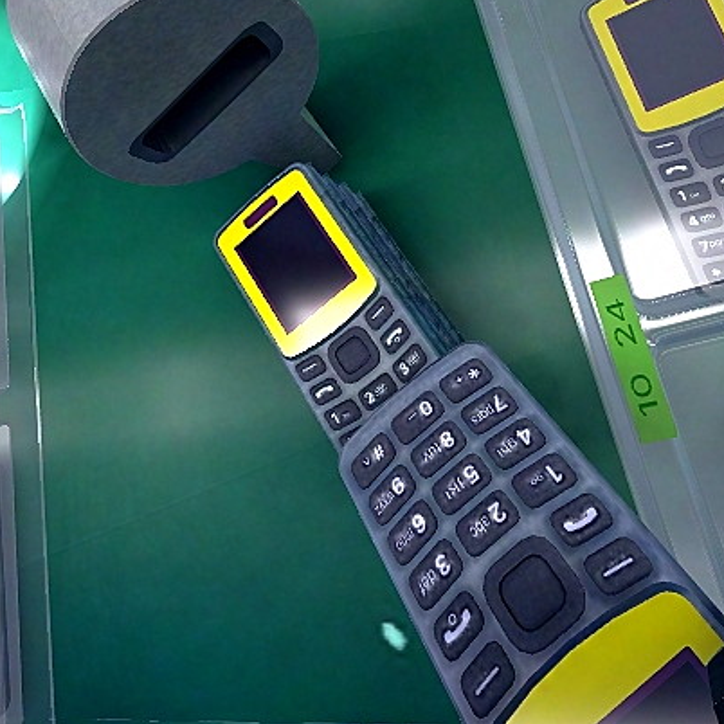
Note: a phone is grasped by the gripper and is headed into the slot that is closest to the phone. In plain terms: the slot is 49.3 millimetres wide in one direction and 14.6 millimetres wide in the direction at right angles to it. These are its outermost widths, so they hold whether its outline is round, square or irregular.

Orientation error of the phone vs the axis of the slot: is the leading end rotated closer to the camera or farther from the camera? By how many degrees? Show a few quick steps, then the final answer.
If it were straight, the phone would be seen about 85° from end-on
It's seen about 59° from end-on
Its rear end leans 85 - 59 = 26° closer to the camera, so its leading end points farther from the camera
Answer: 26 degrees farther
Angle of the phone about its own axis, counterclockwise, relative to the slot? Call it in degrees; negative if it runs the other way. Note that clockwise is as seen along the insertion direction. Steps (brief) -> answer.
Across its leading end, its midline runs from [353, 438] to [459, 347]
Matched to the slot, that would run from [359, 441] to [455, 343]
So it's rolled about 9° clockwise
Answer: -9
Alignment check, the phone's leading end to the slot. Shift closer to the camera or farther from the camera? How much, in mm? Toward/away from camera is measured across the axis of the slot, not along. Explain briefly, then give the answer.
Leading end at [406, 393], slot at [207, 97]
Gap along the axis ≈ 109.9 mm
Pushed straight in, it lands at [209, 97]
Its miss has a component of 0.5 px farther from the camera
Scale that way ≈ 2.31 px/mm
Offset = 0.5 / 2.31 = 0.2 mm
Answer: 0.2 mm closer
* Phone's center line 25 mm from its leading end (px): [460, 473]
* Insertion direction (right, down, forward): [-0.57, -0.78, 0.27]
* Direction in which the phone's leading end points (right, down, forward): [-0.50, -0.57, 0.65]
